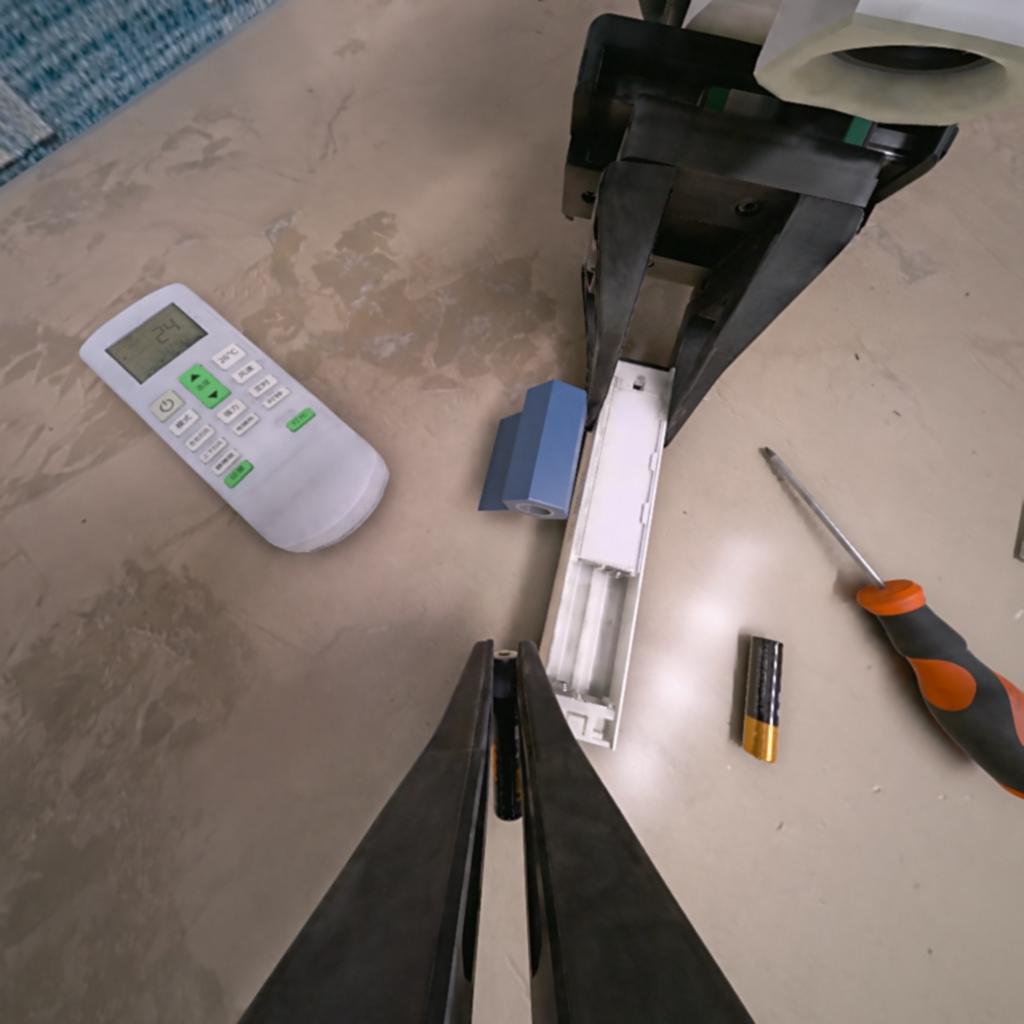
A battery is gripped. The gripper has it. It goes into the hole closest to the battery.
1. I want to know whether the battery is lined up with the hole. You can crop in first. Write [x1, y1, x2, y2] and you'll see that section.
[280, 410, 660, 790]
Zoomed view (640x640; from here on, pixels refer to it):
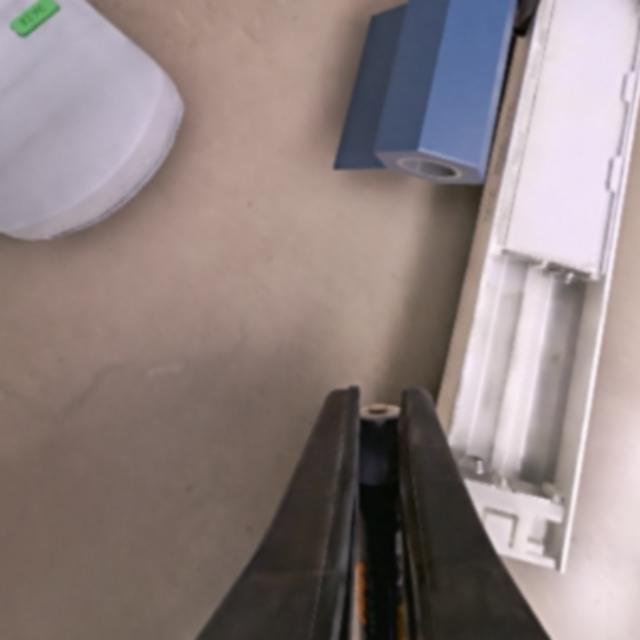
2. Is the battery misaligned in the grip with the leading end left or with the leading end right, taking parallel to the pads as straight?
left
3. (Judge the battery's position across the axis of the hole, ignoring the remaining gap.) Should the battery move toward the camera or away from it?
away
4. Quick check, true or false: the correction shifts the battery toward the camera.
False
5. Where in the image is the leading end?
[378, 406]
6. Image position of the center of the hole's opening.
[429, 168]
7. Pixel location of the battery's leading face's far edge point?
[379, 400]
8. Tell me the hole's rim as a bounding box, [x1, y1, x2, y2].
[402, 159, 456, 177]
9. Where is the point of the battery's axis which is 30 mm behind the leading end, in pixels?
[384, 581]
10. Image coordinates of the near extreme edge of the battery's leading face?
[376, 412]
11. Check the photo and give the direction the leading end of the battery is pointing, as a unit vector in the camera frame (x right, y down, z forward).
[-0.04, -0.98, 0.20]
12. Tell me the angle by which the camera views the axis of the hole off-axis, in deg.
76.1°
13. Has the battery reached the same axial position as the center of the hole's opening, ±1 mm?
no
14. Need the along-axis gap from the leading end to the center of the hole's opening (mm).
50 mm
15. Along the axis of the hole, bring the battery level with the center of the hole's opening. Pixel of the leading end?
[429, 163]
